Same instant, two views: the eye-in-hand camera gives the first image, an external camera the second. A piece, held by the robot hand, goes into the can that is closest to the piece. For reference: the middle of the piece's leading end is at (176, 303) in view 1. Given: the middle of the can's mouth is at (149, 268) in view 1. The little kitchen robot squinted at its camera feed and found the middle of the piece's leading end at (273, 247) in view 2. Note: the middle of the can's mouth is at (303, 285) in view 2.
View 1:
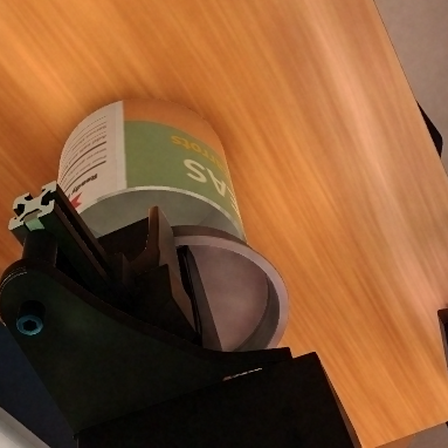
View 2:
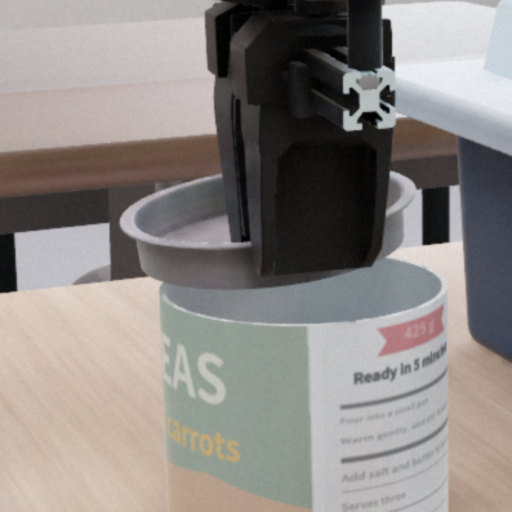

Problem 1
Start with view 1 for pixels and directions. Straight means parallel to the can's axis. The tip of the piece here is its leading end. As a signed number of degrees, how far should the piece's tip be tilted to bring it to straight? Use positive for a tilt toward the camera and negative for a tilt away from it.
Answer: +3°
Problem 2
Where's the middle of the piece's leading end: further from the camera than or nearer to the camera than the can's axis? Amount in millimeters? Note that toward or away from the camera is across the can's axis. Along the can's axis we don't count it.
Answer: 10 mm further
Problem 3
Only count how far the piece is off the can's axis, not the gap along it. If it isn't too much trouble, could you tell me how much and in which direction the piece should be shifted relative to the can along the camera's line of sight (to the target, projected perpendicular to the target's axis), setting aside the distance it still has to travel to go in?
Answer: 10 mm toward the camera
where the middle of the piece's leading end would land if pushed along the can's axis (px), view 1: (175, 289)
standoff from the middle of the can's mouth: 6 mm
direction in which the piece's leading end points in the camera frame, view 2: [0.10, 0.96, 0.25]
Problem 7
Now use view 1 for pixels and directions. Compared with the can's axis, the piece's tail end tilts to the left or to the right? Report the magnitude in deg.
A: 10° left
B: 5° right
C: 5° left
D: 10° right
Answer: B
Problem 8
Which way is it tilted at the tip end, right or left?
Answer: left
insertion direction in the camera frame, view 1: [-0.05, -0.60, 0.80]
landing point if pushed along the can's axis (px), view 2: (273, 274)
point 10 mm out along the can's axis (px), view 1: (150, 291)
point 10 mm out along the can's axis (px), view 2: (302, 241)
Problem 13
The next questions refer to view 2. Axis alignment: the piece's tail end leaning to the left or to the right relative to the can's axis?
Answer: left
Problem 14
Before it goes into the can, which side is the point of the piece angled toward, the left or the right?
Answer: It's angled toward the right.
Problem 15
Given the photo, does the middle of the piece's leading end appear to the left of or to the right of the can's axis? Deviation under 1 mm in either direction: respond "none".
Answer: left
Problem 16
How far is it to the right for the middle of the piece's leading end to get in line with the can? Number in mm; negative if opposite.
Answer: +6
